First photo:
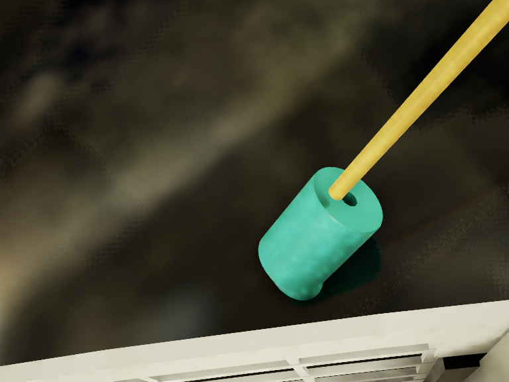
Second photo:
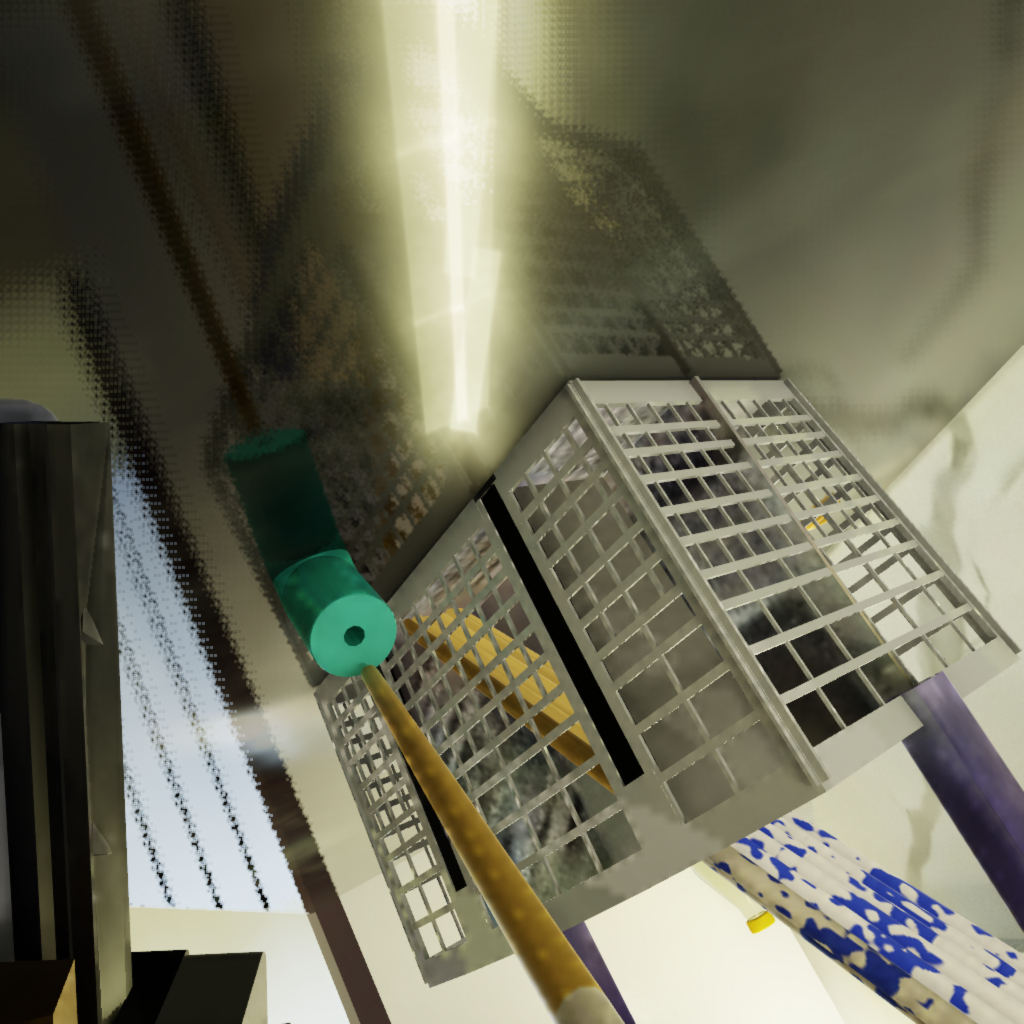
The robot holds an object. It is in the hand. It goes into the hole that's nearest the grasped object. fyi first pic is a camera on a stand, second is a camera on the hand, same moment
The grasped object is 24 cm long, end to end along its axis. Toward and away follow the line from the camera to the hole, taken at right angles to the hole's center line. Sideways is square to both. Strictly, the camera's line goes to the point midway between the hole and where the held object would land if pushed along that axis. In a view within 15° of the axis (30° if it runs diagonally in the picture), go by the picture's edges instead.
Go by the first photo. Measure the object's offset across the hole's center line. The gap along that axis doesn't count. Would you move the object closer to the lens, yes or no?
No
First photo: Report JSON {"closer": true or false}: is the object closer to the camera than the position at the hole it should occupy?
{"closer": true}
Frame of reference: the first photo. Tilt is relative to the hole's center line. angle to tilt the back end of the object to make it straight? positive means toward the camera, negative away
+11°
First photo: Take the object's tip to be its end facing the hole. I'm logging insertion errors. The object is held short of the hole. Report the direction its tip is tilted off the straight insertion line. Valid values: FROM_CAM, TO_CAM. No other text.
TO_CAM
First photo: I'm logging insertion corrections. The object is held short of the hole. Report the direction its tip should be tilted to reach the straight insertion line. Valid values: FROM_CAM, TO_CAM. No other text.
FROM_CAM
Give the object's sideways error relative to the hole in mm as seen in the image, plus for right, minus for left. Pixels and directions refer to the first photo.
-3.7 mm
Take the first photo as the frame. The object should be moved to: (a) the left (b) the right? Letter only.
b
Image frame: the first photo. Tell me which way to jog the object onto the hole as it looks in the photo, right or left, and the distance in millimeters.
Right, 3.7 millimeters
